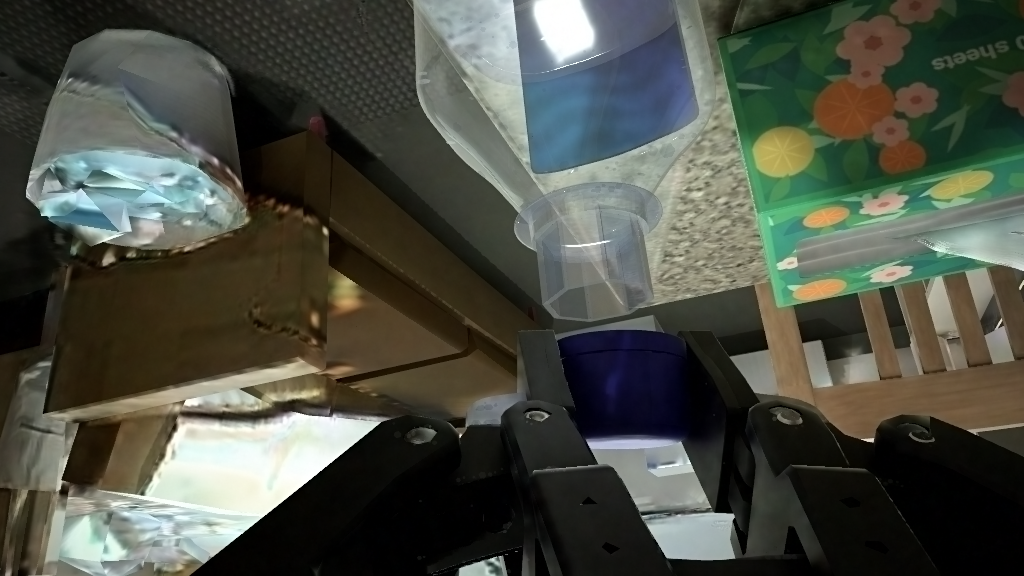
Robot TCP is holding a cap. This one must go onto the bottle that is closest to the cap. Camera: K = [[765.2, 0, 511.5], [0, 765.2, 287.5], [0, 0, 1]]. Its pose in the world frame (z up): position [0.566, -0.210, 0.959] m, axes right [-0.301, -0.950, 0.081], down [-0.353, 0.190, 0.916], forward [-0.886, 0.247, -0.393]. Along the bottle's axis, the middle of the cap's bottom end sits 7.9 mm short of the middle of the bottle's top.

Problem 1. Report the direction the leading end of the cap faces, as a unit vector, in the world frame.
[0.06, -0.10, -0.99]

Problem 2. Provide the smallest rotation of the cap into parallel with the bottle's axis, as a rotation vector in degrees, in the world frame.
[6, 4, 0]

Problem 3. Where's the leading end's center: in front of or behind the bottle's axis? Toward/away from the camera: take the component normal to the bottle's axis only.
Behind

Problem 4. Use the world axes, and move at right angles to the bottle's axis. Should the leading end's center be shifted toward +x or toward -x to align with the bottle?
+x

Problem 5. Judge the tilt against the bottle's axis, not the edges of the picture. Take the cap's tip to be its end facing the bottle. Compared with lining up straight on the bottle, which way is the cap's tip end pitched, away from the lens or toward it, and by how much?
Toward the lens, 5°

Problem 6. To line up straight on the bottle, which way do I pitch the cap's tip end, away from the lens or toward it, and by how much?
Away from the lens, 5°

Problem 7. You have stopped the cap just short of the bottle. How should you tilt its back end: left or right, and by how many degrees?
Right, 5°

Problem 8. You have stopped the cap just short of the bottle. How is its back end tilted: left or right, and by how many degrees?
Left, 5°

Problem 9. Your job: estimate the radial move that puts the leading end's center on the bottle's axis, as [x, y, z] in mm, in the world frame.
[7.7, 1.4, 0.0]

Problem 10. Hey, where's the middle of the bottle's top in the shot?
(598, 301)

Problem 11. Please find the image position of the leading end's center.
(616, 346)

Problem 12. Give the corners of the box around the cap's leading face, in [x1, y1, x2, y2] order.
[549, 329, 685, 361]

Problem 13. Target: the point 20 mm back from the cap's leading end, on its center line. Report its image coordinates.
(620, 440)

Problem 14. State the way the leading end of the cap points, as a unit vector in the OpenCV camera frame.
[0.00, -0.95, 0.31]

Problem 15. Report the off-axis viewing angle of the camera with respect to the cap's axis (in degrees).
77 degrees

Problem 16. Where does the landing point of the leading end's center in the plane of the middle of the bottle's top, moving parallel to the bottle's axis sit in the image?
(611, 312)

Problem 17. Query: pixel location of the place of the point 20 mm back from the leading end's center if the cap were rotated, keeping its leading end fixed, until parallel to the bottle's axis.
(629, 438)

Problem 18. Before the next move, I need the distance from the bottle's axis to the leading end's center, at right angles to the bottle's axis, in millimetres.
7.8 mm
